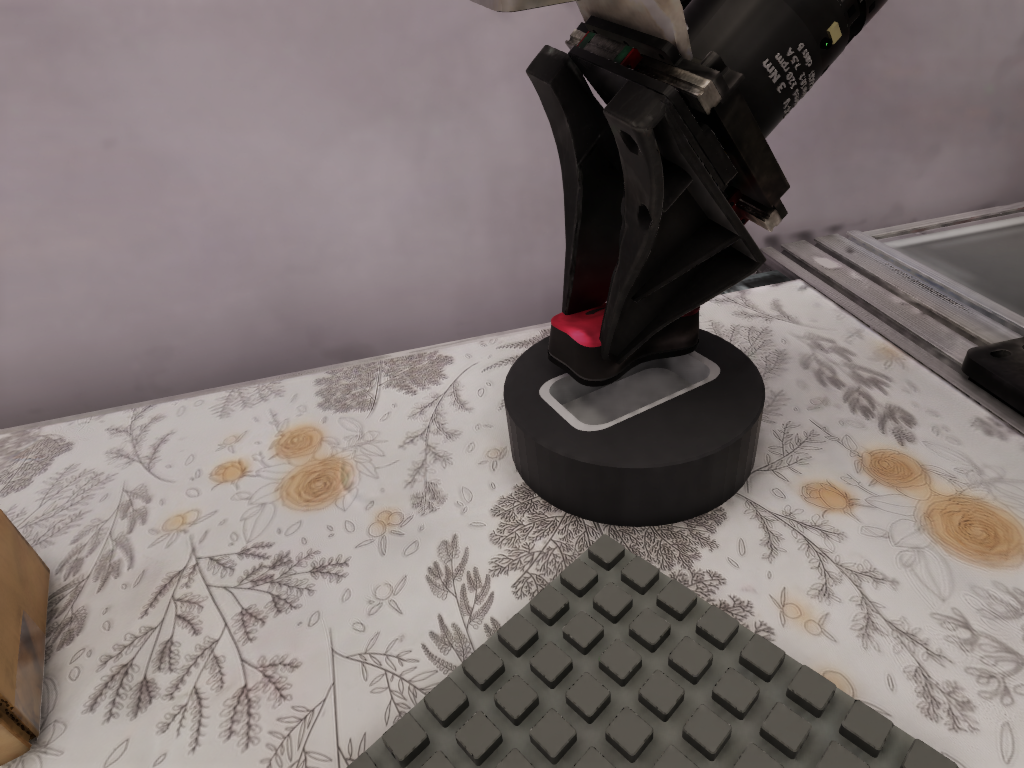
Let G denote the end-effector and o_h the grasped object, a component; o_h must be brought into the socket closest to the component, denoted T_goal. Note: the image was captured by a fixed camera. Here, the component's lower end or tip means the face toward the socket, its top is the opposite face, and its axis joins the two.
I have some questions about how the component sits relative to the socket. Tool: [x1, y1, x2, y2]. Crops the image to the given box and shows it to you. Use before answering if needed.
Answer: [470, 260, 790, 580]
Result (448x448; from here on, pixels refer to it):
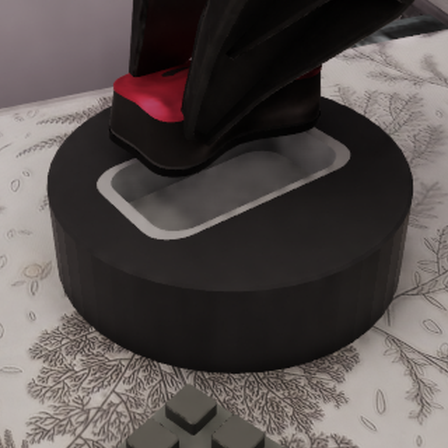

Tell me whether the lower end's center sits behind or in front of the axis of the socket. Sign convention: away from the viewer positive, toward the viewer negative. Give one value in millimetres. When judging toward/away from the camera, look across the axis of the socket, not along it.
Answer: 14

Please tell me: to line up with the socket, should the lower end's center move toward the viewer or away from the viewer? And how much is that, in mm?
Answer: 14 mm toward

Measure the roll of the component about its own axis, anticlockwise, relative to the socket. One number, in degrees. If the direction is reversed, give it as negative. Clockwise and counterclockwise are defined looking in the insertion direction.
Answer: 3

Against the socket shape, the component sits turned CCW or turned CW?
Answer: CCW

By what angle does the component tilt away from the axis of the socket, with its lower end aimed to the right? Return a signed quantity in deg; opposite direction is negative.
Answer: -5

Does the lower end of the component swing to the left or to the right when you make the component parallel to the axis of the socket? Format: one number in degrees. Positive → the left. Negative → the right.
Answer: -5

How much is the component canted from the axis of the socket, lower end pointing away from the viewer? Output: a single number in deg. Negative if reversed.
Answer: -2

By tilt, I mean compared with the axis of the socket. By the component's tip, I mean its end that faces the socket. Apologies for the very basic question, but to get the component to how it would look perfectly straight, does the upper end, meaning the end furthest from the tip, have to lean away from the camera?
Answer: No

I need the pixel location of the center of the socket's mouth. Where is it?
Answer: (223,167)

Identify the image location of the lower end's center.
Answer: (214,127)

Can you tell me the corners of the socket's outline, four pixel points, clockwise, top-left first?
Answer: (99,177), (267,108), (348,158), (168,239)

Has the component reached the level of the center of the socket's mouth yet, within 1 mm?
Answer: No

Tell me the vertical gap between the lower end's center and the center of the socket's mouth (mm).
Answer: 9

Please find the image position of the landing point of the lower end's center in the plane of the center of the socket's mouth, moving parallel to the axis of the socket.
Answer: (214,146)
